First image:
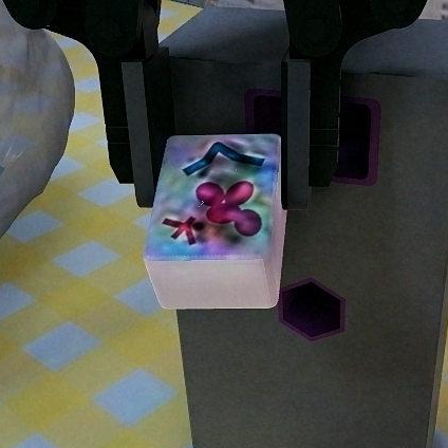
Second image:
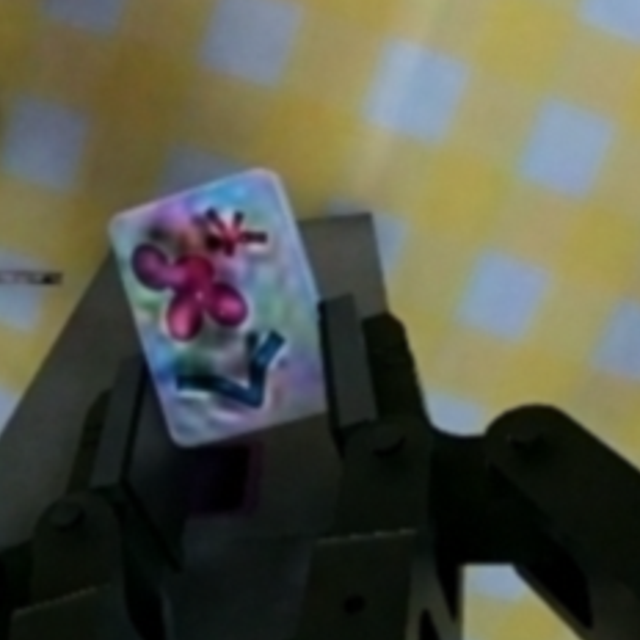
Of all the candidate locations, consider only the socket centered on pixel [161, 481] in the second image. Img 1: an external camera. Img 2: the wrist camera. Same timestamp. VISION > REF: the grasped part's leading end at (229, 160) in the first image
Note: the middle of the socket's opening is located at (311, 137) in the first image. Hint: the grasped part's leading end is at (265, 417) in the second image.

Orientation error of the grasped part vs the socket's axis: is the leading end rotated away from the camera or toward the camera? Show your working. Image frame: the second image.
If it were straight, the grasped part would be seen about 60° from end-on
It's seen about 79° from end-on
Its rear end leans 79 - 60 = 19° away from the camera, so its leading end points toward the camera
So: Toward
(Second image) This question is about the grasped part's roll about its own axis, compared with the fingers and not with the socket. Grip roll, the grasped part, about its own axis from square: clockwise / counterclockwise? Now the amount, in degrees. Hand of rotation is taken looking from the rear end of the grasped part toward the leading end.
Counterclockwise, 3°
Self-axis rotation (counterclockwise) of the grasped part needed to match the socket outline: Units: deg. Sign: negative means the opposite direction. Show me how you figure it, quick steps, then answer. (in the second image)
Across its leading end, its midline runs from (186, 438) to (346, 395)
Matched to the socket, that would run from (186, 437) to (346, 396)
So it's rolled about 1° counterclockwise
So: -1
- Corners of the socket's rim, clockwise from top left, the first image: (253, 94), (371, 104), (367, 180), (256, 167)
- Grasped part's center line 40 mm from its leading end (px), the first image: (209, 277)
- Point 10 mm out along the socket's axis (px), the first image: (301, 153)
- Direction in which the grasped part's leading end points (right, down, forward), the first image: [0.08, -0.80, 0.59]
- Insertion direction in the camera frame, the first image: [0.28, -0.56, 0.78]
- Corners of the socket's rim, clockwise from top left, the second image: (92, 454), (251, 444), (242, 510), (66, 517)
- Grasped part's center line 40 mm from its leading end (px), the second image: (201, 205)
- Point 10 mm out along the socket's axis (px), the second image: (152, 435)
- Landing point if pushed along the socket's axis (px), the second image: (271, 460)
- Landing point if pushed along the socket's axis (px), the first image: (241, 146)
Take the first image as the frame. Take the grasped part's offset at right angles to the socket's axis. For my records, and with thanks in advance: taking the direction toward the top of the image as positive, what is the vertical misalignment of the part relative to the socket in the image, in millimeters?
-5.1 mm
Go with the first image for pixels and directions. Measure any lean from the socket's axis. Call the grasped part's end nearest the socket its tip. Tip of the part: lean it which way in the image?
Right
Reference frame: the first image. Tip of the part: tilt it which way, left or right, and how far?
11° to the right
